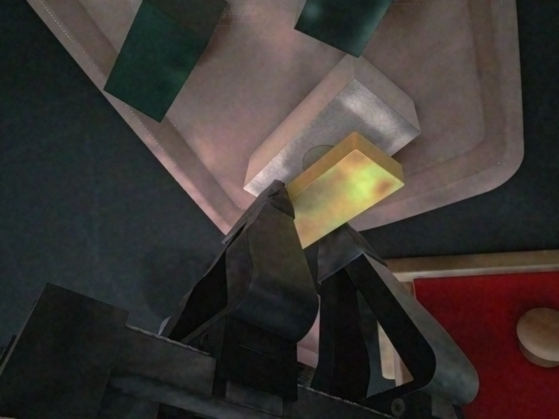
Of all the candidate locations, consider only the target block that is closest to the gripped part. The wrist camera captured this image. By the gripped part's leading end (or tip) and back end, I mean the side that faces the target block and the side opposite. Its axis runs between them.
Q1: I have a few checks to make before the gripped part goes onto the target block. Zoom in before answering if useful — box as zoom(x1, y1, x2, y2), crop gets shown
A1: zoom(150, 80, 410, 340)
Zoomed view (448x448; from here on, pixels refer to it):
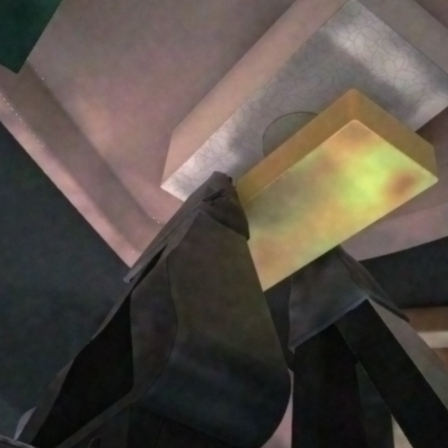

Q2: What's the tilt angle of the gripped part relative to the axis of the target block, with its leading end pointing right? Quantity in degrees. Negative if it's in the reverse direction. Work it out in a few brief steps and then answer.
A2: Leading end at x=274, y=207
10 mm back along its center line: x=272, y=240
If it were straight, that would be at x=272, y=238
The difference has a component of 0.2 px right
At about 4.44 px/mm, that's 0.2 / 4.44 = 0.0 mm
Its back end leans asin(0.0 / 10) = 0° that way
=> 0

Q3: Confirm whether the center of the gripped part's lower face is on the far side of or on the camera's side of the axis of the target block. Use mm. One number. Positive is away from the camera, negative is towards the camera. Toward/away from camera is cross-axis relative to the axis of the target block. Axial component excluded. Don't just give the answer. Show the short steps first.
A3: Leading end at x=274, y=207, target block at x=301, y=147
Gap along the axis ≈ 10.9 mm
Pushed straight on, it lands at x=275, y=176
Its miss has a component of 30.2 px away from the camera
Scale that way ≈ 3.16 px/mm
Offset = 30.2 / 3.16 = 9.6 mm
=> 9.6

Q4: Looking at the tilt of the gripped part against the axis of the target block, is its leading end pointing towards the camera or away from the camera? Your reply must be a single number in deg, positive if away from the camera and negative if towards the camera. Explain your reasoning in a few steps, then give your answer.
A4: If it were straight, the gripped part would be seen about 44° from end-on
It's seen about 49° from end-on
Its back end leans 49 - 44 = 5° away from the camera, so its leading end points towards the camera
=> -5
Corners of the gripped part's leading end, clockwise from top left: x=144, y=255, x=353, y=85, x=436, y=147, x=218, y=293
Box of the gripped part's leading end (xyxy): [144, 85, 436, 293]
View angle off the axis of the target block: 40°
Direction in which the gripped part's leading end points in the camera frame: [0.09, -0.76, 0.64]
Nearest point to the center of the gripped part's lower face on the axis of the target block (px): x=300, y=178
